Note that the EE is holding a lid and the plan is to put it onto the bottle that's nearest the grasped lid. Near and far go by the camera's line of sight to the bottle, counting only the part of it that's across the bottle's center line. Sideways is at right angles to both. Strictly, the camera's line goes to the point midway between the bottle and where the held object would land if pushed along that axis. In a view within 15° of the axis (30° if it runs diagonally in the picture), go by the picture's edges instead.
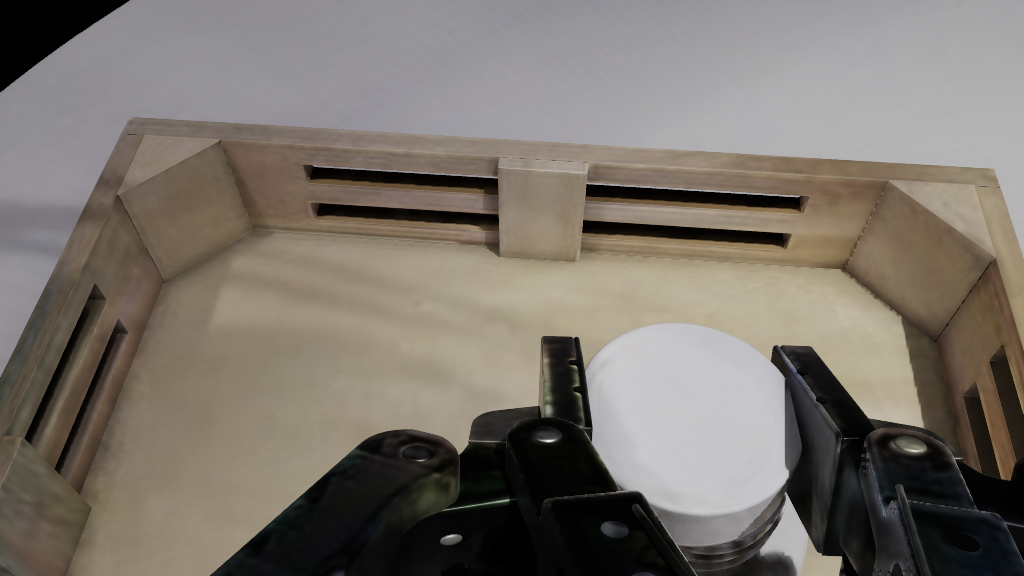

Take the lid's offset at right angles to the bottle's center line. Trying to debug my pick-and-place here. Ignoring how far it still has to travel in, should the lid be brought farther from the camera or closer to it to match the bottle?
Farther

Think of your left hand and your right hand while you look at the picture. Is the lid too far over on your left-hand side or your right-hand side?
It's too far over on the left-hand side.

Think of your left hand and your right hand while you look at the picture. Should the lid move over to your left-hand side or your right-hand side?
It should move over to the right-hand side.

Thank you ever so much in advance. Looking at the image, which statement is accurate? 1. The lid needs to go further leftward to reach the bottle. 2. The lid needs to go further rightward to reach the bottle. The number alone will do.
2

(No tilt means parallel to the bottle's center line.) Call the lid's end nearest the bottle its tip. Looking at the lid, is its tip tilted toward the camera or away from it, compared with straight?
toward
